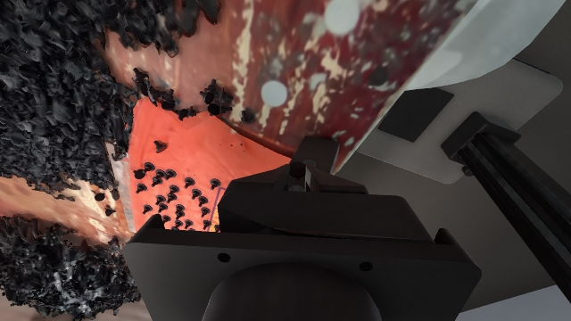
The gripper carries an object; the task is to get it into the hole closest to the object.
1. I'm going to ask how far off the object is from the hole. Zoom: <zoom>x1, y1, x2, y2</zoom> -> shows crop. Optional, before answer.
<zoom>240, 140, 340, 240</zoom>
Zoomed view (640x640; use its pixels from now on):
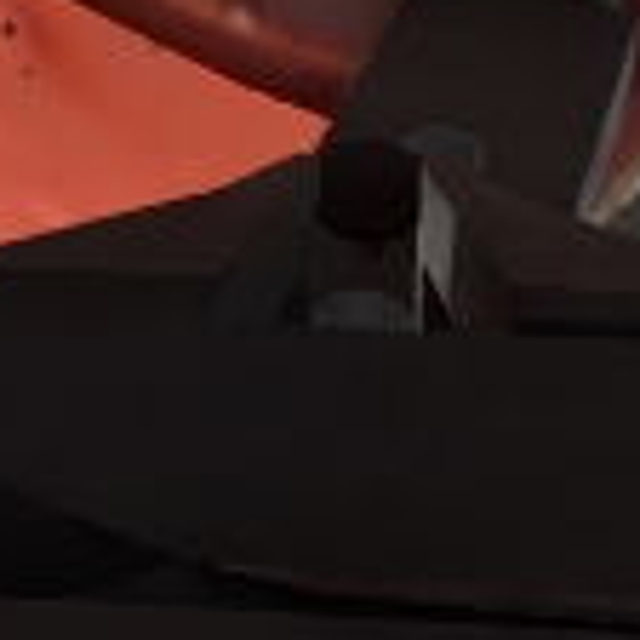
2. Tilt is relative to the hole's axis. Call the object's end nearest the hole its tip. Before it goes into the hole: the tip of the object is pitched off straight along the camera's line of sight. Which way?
Away from the lens
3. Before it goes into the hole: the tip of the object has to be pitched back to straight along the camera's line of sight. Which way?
Toward the lens
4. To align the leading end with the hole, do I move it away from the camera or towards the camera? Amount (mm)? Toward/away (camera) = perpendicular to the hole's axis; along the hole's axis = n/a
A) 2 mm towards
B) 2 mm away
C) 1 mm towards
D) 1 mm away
B
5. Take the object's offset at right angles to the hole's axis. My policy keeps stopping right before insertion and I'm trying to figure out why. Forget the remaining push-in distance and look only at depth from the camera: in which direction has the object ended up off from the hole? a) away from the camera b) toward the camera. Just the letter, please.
b
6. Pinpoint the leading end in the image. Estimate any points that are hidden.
(367, 251)
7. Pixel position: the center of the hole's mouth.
(362, 324)
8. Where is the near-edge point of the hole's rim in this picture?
(361, 357)
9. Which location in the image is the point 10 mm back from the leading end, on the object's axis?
(369, 201)
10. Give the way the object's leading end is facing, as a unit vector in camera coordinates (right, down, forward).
[0.02, 0.64, 0.77]
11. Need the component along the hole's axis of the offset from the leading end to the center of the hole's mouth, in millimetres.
15
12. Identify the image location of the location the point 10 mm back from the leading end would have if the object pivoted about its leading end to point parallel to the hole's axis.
(369, 188)
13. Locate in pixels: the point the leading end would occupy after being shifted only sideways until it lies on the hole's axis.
(365, 238)
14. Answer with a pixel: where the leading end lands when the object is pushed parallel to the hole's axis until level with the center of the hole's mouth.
(363, 337)
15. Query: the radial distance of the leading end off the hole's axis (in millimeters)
2
